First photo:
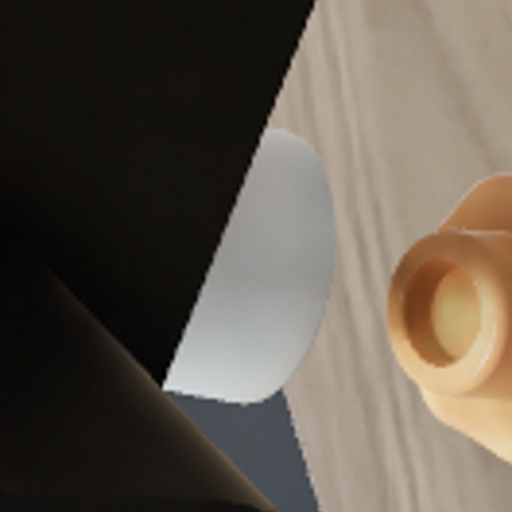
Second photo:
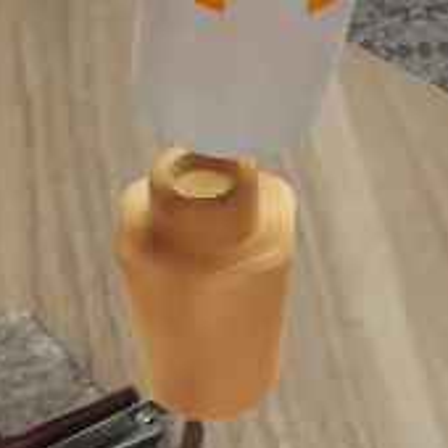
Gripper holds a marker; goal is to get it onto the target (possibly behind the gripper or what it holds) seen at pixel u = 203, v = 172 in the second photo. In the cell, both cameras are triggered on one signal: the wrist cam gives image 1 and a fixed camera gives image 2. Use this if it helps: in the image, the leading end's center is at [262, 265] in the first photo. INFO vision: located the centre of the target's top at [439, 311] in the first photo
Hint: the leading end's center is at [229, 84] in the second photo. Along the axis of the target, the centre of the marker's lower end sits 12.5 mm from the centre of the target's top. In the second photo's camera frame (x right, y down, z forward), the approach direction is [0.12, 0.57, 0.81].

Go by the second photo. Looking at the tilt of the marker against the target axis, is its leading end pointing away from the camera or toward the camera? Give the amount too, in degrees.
Away, 8 deg
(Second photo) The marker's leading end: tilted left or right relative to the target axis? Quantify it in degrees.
Left, 8 deg
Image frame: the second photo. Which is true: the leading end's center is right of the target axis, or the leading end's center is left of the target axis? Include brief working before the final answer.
Leading end at [229, 84], target at [203, 172]
Gap along the axis ≈ 12.5 mm
Pushed straight on, it lands at [230, 190]
Its miss has a component of 27.0 px right
Scale that way ≈ 10.41 px/mm
Offset = 27.0 / 10.41 = 2.6 mm
Final answer: Right
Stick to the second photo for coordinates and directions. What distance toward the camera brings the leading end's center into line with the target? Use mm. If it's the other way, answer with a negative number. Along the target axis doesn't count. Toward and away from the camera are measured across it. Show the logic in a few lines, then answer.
The second photo: leading end at [229, 84], target at [203, 172]
The first photo: leading end at [262, 265], target at [439, 311]
Let g be the gap along the axis, d the offset away from the second photo's camera, and s the offset to the right in the second photo
s ≈ 2.6 mm
In the second photo it looks 7.5 mm out along the axis: 0.75 g + 0.66 d - 0.01 s = 7.5
In the first photo it looks -2.0 mm across the axis (down is positive): 0.96 d + 0.26 s = -2.0
Solving: g = 12.5 mm, d = -2.8 mm
Final answer: -2.8
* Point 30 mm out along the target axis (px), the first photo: [67, 281]
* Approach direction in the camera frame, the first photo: [0.87, 0.15, 0.47]
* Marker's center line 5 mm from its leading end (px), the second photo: [236, 43]
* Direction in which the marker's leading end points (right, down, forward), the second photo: [-0.01, 0.44, 0.90]
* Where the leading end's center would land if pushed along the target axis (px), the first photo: [405, 278]
